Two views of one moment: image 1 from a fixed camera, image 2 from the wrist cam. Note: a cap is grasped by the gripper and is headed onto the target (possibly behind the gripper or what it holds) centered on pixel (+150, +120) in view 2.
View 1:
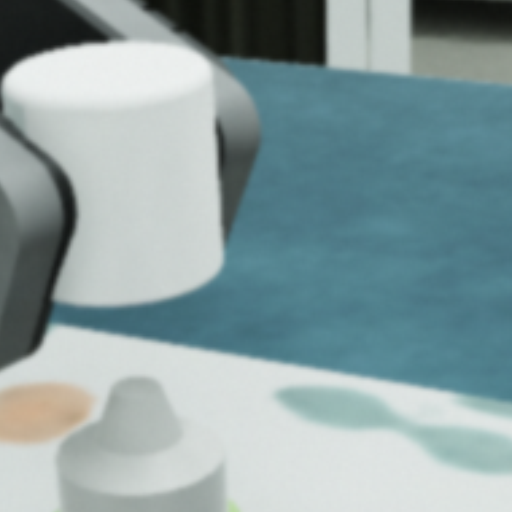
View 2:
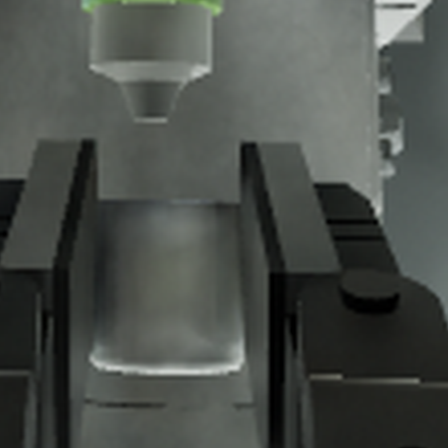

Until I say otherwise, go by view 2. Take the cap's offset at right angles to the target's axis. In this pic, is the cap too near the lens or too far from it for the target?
Too near
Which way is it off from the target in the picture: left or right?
Right
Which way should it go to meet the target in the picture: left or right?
Left
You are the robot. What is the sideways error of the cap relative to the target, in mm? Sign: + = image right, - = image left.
+2.1 mm
